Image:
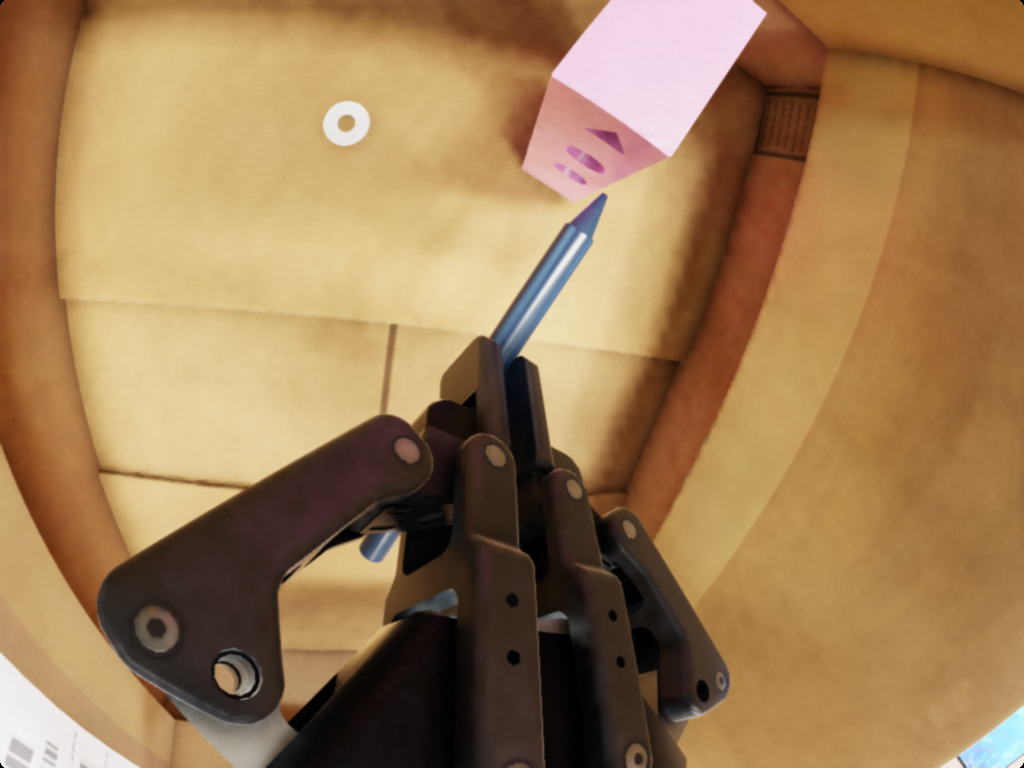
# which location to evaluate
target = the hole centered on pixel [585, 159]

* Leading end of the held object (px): [605, 194]
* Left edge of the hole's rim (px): [565, 147]
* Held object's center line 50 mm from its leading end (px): [511, 334]
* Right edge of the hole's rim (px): [605, 172]
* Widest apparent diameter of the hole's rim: 48 px
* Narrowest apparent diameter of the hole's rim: 12 px
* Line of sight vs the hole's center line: 75°
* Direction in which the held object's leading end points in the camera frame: [0.55, -0.82, -0.17]
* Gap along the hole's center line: 2 mm
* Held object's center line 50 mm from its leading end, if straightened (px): [512, 333]
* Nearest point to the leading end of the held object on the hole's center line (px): [580, 166]
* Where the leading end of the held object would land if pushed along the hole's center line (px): [609, 188]

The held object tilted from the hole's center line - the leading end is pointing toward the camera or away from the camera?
Away

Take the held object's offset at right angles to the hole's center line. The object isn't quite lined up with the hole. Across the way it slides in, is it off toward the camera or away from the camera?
away

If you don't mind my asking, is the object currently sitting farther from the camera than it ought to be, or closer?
farther
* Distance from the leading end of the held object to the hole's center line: 16 mm
